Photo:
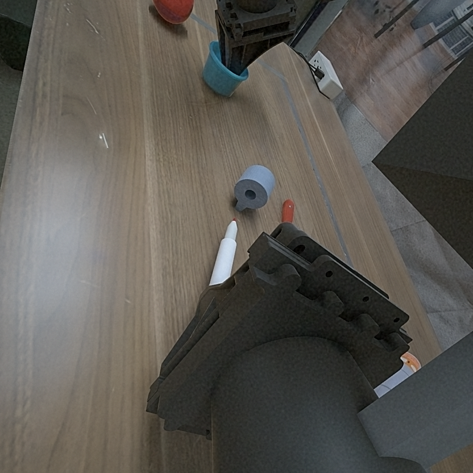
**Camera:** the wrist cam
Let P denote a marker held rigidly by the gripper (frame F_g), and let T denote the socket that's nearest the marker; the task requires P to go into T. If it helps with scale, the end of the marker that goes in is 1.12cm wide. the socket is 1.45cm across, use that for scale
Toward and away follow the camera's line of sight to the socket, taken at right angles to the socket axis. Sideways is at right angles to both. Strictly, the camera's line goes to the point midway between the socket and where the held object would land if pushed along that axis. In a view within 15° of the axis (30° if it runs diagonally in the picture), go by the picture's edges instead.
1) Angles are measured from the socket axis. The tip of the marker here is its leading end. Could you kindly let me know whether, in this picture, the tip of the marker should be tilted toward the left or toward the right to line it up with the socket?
The tip should be tilted toward the right.

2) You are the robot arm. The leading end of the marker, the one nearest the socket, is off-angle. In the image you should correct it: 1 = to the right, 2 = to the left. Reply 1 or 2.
1

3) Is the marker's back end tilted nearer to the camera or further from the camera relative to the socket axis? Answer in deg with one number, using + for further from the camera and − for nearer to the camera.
-7

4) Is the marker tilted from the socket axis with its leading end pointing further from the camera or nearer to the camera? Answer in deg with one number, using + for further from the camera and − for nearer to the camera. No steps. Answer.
7

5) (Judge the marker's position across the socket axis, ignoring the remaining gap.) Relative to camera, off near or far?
Far

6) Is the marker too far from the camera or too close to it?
Too far from the camera, by 3.6 mm.

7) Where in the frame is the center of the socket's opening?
(250, 194)

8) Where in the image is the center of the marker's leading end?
(234, 218)

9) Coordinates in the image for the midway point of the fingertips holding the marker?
(212, 294)

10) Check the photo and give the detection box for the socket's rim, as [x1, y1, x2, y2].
[244, 189, 256, 199]

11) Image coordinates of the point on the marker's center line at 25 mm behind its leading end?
(231, 233)

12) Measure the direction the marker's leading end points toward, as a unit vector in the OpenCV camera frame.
[0.15, -0.71, 0.68]

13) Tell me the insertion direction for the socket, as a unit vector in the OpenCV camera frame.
[0.37, -0.69, 0.62]

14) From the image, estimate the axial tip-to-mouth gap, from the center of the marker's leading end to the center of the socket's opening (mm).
43.7

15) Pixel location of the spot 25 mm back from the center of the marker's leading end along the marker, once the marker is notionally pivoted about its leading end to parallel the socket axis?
(225, 233)

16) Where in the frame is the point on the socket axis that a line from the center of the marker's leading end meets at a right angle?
(237, 217)

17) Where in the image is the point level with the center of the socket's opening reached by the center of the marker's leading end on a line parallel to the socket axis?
(248, 195)
